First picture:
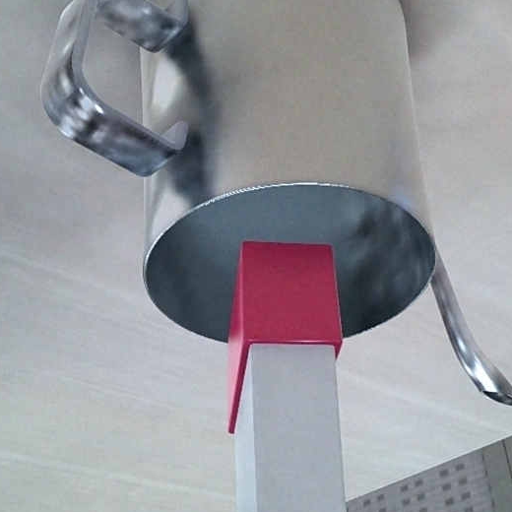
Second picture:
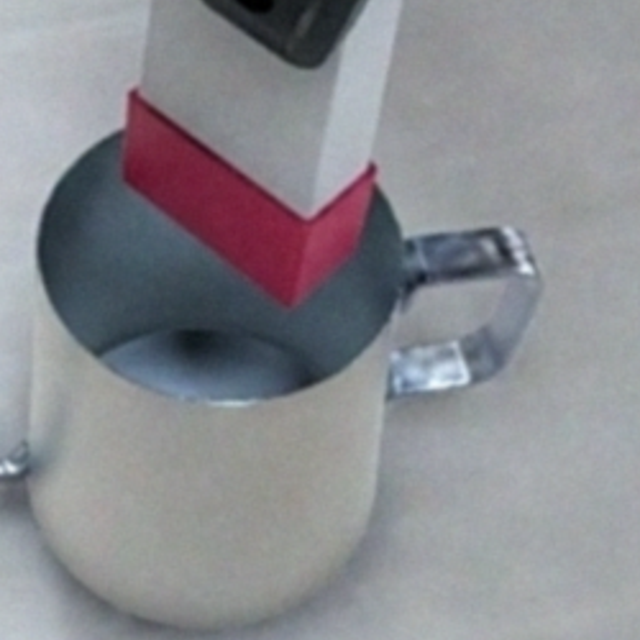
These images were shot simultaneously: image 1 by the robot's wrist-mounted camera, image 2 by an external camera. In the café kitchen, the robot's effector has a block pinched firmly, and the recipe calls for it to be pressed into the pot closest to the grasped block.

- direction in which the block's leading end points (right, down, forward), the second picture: [-0.03, 0.60, 0.80]
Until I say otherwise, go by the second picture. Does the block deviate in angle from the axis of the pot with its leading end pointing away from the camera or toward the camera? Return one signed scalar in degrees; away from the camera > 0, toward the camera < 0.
0.6
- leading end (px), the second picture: (236, 214)
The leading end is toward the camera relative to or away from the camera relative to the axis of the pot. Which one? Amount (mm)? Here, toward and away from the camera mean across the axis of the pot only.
away, 3 mm
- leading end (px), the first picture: (275, 298)
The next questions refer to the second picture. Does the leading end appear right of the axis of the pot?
yes
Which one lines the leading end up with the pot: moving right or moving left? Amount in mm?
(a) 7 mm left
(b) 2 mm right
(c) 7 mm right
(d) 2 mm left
d
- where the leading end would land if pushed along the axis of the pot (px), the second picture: (234, 233)
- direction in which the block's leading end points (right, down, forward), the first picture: [-0.07, -0.77, 0.63]
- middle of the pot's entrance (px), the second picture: (219, 246)
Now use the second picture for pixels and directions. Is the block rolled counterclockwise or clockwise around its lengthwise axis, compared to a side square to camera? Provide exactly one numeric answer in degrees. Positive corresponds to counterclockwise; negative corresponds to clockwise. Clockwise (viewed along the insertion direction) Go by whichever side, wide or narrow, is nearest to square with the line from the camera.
-33.9
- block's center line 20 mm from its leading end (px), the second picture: (249, 138)
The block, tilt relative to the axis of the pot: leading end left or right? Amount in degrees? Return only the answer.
left, 2.3°
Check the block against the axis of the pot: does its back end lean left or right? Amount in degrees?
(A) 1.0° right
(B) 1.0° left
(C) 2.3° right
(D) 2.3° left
C
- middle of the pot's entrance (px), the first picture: (292, 277)
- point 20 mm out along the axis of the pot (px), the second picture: (226, 171)
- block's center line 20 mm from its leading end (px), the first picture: (280, 382)
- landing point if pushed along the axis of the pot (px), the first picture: (274, 277)
